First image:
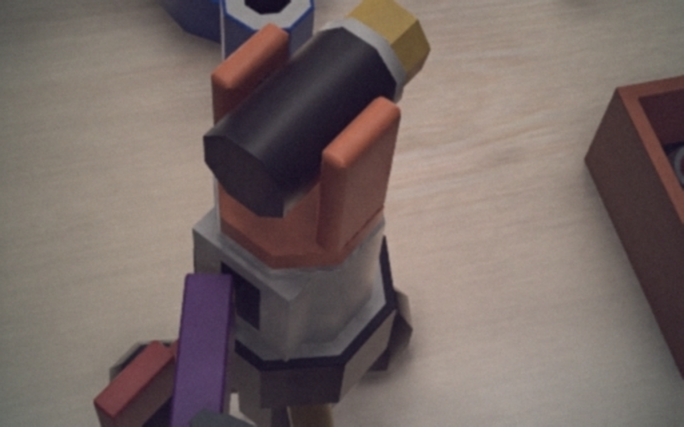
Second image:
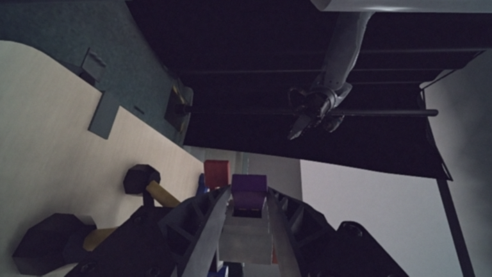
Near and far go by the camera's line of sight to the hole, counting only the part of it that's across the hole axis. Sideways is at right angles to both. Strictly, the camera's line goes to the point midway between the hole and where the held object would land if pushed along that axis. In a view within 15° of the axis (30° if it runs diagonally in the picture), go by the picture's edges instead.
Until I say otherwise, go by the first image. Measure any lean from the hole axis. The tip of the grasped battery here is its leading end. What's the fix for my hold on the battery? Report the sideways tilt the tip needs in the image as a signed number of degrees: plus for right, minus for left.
34.3°
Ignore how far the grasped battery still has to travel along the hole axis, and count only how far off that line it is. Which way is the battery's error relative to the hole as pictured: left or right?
Left
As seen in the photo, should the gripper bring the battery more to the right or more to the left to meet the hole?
It should bring it more to the right.
